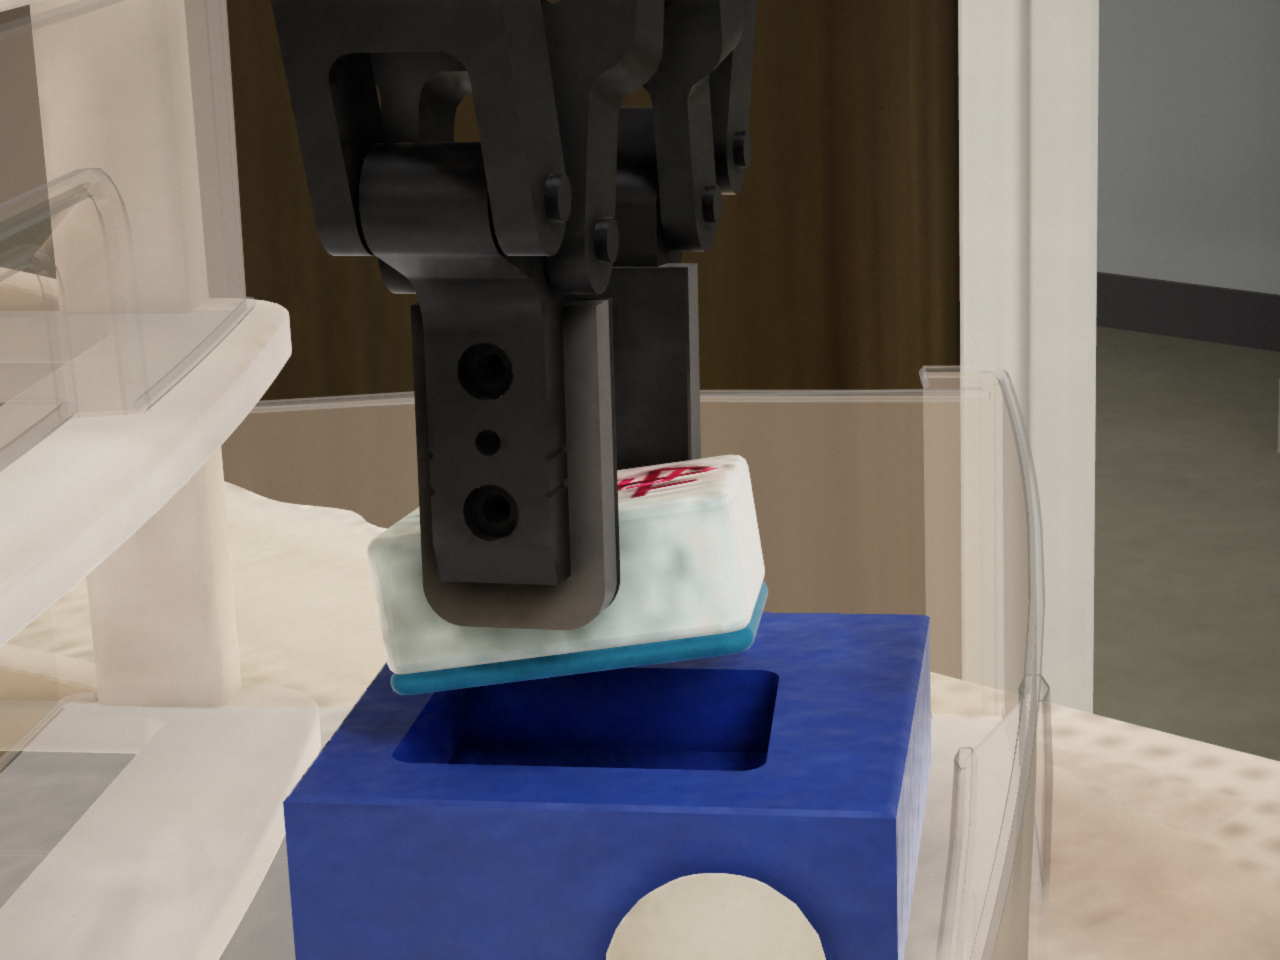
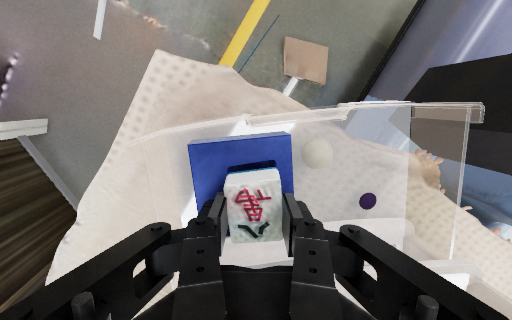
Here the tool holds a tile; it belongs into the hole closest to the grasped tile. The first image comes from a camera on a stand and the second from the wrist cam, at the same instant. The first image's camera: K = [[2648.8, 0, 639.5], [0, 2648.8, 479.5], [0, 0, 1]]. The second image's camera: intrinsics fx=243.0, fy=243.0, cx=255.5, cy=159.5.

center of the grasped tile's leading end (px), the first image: [593, 645]
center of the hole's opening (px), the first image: [598, 714]
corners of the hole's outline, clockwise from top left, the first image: [452, 664], [792, 670], [761, 771], [386, 762]
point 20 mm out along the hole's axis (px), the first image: [591, 561]
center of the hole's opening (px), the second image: [254, 192]
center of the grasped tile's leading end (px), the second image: [254, 197]
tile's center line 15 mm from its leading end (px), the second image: [254, 210]
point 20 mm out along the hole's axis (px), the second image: [257, 203]
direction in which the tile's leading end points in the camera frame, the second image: [0.00, -0.37, 0.93]
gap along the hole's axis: 9.0 mm
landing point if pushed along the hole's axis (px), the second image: [253, 193]
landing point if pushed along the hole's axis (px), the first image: [596, 713]

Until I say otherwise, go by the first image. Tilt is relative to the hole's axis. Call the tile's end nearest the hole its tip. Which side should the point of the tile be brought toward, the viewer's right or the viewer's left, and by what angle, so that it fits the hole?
The viewer's left, 7°

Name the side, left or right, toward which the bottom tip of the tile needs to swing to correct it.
left

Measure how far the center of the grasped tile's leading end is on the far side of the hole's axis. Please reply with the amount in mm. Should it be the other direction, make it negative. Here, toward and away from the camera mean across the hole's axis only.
+0.5

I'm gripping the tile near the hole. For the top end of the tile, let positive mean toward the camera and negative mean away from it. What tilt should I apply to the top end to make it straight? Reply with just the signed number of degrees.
8

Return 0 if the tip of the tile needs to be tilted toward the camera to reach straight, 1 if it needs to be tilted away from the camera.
1

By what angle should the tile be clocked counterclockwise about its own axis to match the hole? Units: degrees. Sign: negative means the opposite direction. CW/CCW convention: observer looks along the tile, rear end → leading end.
0

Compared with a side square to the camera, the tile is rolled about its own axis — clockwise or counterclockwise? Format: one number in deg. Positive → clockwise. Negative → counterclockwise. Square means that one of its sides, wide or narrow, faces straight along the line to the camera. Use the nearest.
+12
